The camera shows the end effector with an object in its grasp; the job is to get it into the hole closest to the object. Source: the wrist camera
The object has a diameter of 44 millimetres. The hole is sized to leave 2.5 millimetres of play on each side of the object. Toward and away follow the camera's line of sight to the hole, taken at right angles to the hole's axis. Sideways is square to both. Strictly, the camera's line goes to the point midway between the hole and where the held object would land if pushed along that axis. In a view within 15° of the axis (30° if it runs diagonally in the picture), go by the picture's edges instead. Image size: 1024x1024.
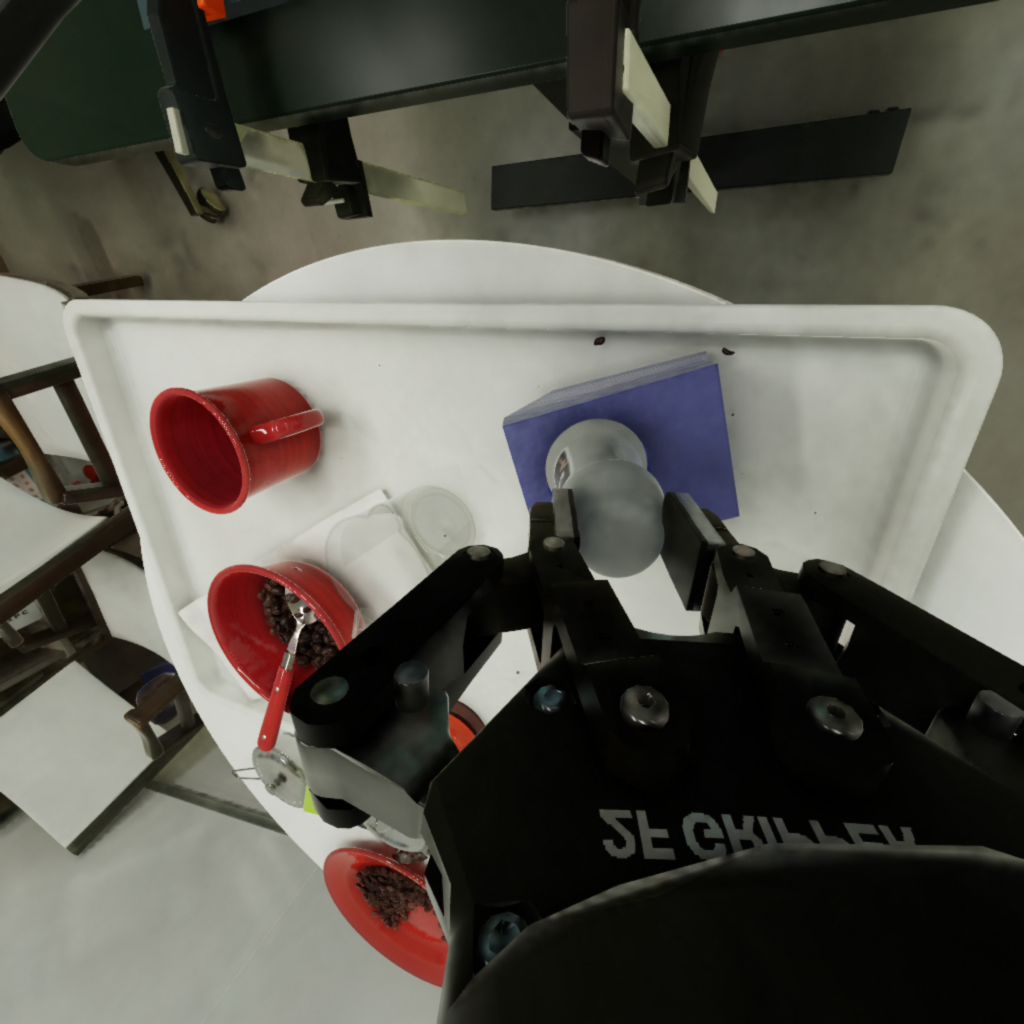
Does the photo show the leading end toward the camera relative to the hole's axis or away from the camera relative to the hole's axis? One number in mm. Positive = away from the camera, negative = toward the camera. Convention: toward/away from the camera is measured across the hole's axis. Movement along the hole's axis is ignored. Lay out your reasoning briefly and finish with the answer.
Leading end at (595,467), hole at (597,474)
Gap along the axis ≈ 11.1 mm
Pushed straight in, it lands at (592,460)
Its miss has a component of 15.3 px toward the camera
Scale that way ≈ 2.04 px/mm
Offset = 15.3 / 2.04 = 7.5 mm
So: -7.5
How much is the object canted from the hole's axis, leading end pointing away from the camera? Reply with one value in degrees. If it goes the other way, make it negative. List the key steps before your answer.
Leading end at (595,467)
50 mm back along its center line: (611,516)
If it were straight, that would be at (615,506)
The difference has a component of 7.4 px away from the camera
At about 2.63 px/mm, that's 7.4 / 2.63 = 2.8 mm
Its rear end leans asin(2.8 / 50) = 3° that way, so its leading end points toward the camera
So: -3
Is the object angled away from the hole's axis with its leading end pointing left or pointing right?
Right
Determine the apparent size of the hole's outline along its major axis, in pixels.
107
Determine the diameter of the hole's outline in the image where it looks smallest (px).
99
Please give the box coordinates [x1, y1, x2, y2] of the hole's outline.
[545, 422, 650, 523]
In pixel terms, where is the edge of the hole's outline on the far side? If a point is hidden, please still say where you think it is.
(619,517)
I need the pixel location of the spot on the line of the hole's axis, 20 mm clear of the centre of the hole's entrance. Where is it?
(604,488)
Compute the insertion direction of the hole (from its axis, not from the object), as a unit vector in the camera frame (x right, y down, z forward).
[0.02, -0.36, 0.93]
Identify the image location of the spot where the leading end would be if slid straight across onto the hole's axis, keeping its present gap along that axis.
(601,481)
